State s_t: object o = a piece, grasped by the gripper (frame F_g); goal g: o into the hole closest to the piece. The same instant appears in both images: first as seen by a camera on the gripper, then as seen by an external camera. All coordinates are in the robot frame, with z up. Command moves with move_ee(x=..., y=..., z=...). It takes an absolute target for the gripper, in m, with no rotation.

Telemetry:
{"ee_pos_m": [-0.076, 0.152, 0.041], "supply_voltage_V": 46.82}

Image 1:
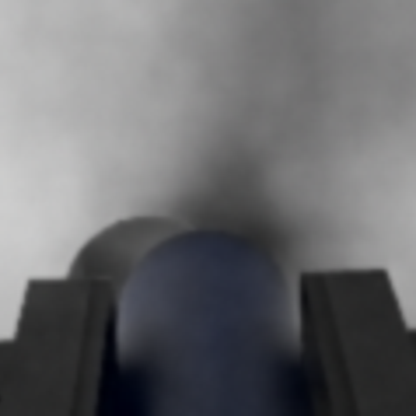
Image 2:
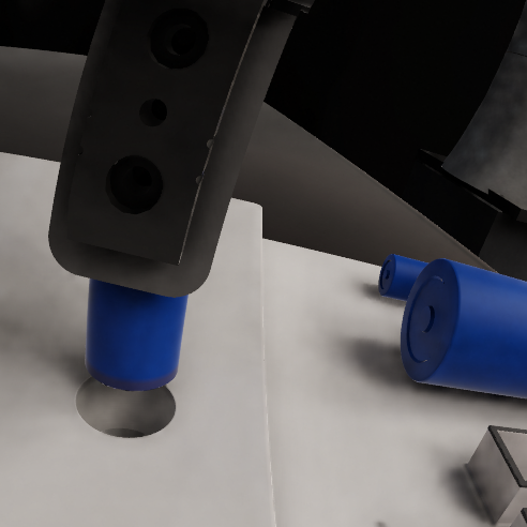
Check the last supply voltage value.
46.82 V
